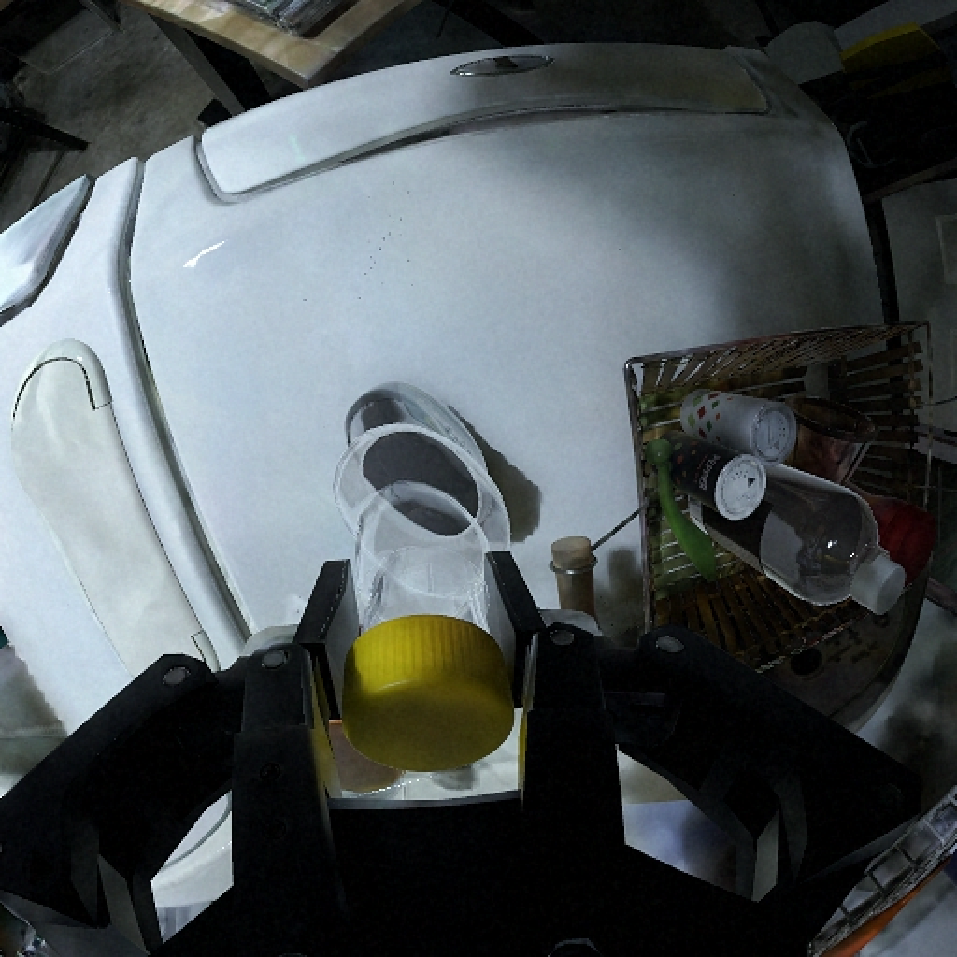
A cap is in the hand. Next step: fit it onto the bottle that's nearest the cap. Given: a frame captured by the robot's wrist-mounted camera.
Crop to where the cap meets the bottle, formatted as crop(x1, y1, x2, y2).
crop(300, 540, 520, 760)
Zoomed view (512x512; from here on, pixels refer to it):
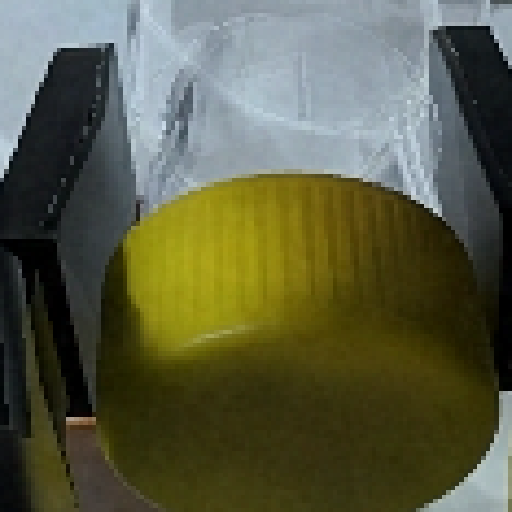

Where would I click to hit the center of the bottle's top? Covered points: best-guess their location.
(293, 246)

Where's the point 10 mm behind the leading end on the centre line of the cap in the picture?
(296, 387)

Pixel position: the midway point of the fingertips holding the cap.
(281, 105)

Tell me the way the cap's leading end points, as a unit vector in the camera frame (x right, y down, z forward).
[-0.14, -0.44, 0.89]

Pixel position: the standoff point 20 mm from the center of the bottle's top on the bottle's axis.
(302, 386)

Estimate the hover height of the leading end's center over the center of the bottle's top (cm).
0.43

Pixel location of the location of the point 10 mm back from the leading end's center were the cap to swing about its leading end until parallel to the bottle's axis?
(293, 374)

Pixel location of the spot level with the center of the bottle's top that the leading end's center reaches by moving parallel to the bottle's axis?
(288, 277)

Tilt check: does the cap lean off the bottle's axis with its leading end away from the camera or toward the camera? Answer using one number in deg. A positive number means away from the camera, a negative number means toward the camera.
-10.4

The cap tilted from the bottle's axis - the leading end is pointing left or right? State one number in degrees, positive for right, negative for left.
-0.6

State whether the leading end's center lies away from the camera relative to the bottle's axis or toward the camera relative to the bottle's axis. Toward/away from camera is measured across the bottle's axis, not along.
away

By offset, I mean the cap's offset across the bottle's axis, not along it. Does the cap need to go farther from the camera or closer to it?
Closer to the camera, by 3.7 mm.

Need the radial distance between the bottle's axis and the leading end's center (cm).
0.38
